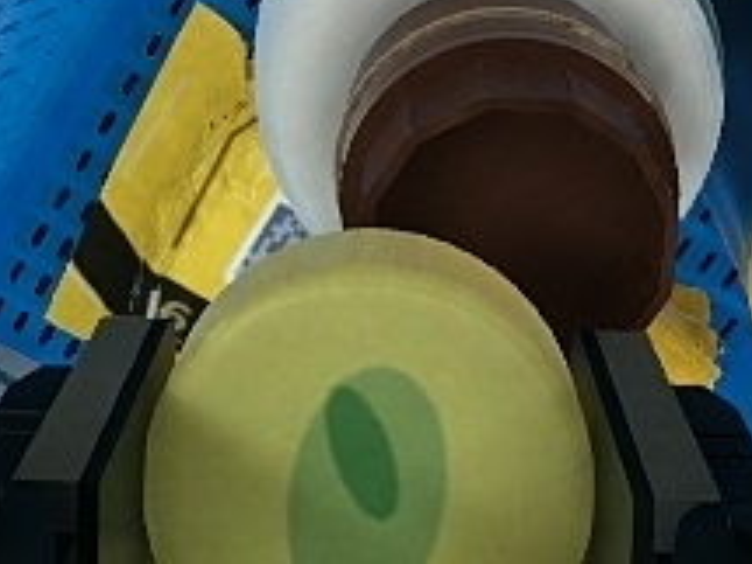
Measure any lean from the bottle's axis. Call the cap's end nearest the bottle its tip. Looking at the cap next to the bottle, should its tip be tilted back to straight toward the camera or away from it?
Its tip should be tilted back toward the camera.

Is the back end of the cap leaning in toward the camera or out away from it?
toward

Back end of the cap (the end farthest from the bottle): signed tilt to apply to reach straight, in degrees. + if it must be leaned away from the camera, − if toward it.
11°

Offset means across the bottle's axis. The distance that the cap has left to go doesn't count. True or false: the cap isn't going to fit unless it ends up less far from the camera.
True

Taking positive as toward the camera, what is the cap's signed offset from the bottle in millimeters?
-10.0 mm

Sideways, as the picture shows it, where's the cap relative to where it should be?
Too far left
